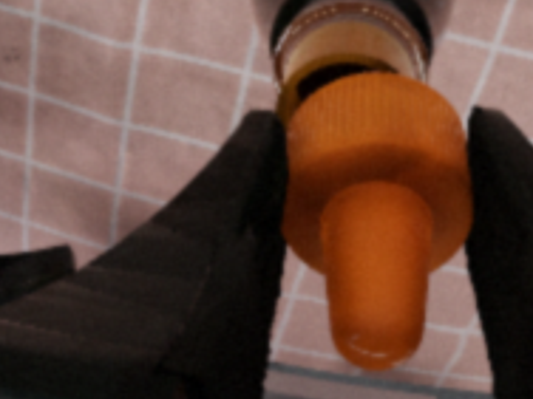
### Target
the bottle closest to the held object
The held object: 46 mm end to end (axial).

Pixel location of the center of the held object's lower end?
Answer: (375, 149)
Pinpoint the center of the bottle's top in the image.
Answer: (347, 118)
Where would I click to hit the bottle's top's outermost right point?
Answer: (420, 118)
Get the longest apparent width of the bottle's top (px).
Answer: 145 px
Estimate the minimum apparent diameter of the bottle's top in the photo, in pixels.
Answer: 124 px
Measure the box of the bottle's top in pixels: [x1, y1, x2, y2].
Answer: [275, 52, 420, 177]
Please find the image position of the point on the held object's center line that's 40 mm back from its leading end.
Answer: (380, 325)
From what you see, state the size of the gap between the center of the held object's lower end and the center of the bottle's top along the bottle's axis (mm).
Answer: 3.3 mm
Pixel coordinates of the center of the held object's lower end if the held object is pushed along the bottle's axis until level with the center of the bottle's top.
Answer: (375, 139)
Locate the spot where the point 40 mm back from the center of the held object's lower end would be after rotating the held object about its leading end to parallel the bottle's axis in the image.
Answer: (378, 315)
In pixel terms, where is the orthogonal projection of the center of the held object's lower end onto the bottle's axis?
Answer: (346, 128)
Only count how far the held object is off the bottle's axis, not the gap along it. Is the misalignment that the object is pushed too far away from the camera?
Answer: Yes
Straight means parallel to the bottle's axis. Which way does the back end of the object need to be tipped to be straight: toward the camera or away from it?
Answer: The back end needs to be tipped toward the camera.
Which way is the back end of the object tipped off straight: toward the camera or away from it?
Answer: The back end is tipped away from the camera.
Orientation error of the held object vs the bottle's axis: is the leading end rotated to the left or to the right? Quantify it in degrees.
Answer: 0°
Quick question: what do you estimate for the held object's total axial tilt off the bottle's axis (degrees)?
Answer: 3°
